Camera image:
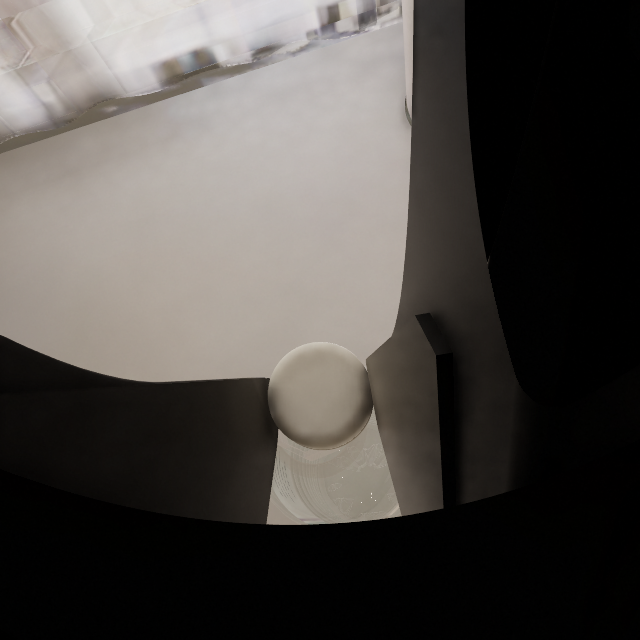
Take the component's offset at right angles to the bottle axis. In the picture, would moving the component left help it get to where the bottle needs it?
Yes
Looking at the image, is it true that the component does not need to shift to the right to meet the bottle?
Yes
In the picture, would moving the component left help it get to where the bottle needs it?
Yes
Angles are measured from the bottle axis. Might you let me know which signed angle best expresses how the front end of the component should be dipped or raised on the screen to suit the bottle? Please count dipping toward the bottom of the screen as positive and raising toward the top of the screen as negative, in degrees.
+6°
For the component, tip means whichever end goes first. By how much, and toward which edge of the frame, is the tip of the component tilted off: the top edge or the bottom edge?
6° toward the top edge
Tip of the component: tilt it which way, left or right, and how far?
4° to the right
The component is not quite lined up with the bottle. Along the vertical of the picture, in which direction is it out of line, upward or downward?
Upward
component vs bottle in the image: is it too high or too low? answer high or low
high
